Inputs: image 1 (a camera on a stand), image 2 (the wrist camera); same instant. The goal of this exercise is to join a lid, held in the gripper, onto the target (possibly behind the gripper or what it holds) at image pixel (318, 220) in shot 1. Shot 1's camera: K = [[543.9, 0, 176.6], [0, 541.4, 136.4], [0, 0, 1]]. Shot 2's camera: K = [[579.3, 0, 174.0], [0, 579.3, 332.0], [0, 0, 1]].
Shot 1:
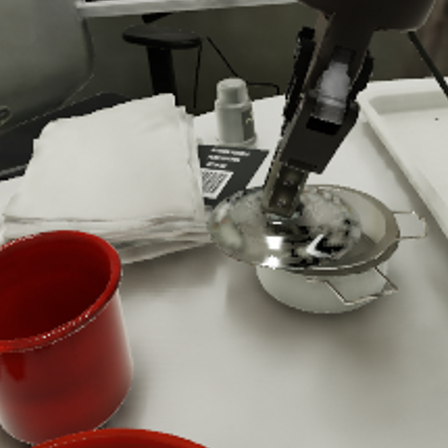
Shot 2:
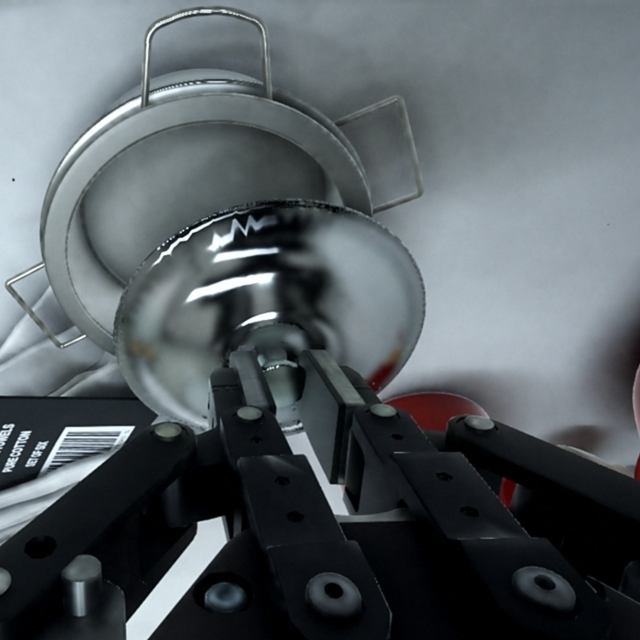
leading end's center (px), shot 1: [282, 221]
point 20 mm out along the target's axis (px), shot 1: [318, 194]
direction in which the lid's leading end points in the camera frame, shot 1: [0.11, 0.90, 0.41]
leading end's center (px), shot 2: [267, 338]
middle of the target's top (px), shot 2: [208, 261]
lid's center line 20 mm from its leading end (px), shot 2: [278, 383]
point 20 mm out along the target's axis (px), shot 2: [215, 302]
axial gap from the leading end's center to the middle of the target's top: 0.0106 m
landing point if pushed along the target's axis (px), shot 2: [262, 317]
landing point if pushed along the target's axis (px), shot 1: [283, 235]
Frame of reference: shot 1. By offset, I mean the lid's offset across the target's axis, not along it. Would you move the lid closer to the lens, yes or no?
No
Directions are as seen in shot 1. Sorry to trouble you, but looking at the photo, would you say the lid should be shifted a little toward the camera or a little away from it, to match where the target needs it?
away
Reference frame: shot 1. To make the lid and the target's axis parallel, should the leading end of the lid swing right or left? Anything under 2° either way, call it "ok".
ok
